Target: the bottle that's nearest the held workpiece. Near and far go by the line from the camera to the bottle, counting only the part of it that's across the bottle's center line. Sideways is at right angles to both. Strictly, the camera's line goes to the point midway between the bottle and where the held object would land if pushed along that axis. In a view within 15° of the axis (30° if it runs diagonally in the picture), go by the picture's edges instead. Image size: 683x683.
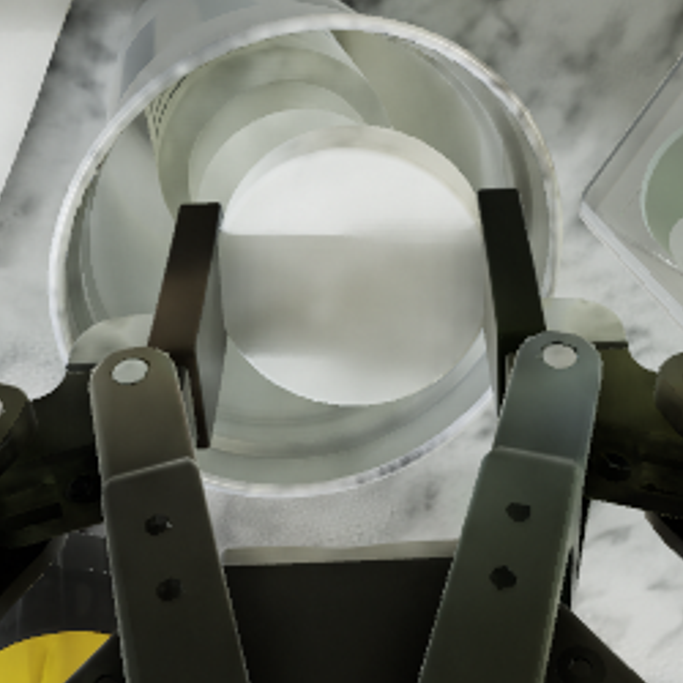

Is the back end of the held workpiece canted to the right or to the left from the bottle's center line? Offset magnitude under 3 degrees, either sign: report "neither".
left
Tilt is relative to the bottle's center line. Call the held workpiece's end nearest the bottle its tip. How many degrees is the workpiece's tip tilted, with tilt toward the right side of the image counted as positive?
13°
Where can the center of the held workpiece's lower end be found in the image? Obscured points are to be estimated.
(354, 251)
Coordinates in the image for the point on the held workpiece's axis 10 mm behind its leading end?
(352, 275)
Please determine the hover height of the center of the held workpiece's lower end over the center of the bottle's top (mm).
33.5
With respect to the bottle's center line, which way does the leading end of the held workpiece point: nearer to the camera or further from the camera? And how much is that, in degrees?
9 degrees further
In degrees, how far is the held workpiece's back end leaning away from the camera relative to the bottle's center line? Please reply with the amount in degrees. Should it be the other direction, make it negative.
-9
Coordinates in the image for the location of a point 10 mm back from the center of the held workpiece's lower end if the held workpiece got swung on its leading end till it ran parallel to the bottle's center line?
(368, 278)
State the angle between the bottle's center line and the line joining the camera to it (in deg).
26
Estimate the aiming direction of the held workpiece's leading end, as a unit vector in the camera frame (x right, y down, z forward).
[0.01, -0.29, 0.96]
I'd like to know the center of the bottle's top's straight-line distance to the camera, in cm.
24.0 cm
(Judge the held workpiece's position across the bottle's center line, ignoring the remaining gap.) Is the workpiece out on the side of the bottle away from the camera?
No
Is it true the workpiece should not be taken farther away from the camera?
No
